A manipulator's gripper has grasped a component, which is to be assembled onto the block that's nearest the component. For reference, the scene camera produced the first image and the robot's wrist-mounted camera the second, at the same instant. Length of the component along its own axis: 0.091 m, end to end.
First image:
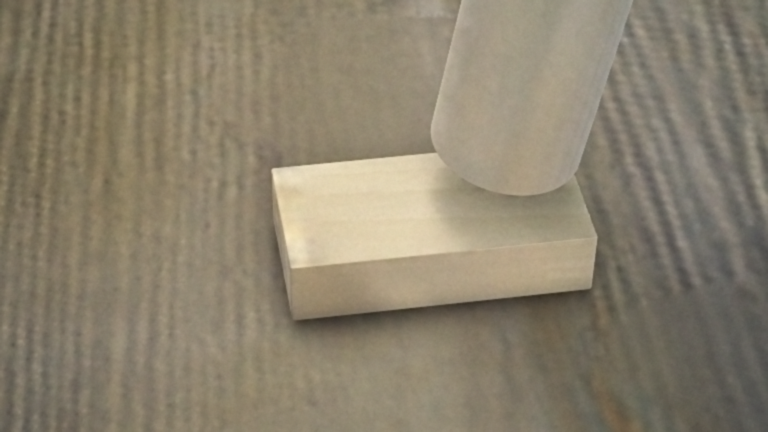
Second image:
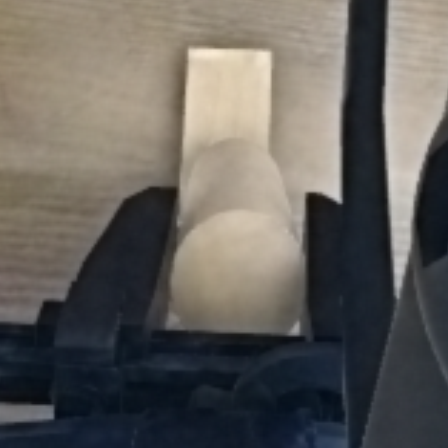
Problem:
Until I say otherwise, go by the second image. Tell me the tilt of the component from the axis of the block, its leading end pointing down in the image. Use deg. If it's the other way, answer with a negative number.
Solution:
-8

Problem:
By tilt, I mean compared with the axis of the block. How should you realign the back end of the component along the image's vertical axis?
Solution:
Tilt it up

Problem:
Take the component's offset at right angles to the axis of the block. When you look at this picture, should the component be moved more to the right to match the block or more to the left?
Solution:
left

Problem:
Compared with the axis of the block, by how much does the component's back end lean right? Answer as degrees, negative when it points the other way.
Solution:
-4

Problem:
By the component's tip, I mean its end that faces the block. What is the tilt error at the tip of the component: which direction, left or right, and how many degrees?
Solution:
Right, 4°

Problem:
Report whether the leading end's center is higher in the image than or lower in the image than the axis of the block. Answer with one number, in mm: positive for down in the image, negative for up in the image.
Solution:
15

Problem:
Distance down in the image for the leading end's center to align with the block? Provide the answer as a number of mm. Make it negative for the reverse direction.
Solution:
-15
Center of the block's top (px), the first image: (431, 201)
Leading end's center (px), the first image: (505, 141)
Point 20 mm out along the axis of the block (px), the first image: (434, 122)
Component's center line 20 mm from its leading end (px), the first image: (528, 64)
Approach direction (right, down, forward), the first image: [-0.01, 0.74, 0.67]
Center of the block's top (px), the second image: (226, 136)
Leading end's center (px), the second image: (235, 184)
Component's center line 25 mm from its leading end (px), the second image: (235, 204)
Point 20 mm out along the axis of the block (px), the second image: (231, 138)
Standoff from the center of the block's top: 11 mm
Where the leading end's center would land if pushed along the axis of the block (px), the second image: (232, 181)
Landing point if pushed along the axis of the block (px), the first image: (502, 185)

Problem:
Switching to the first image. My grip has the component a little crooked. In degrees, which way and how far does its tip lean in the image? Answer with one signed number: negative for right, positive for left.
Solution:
9°
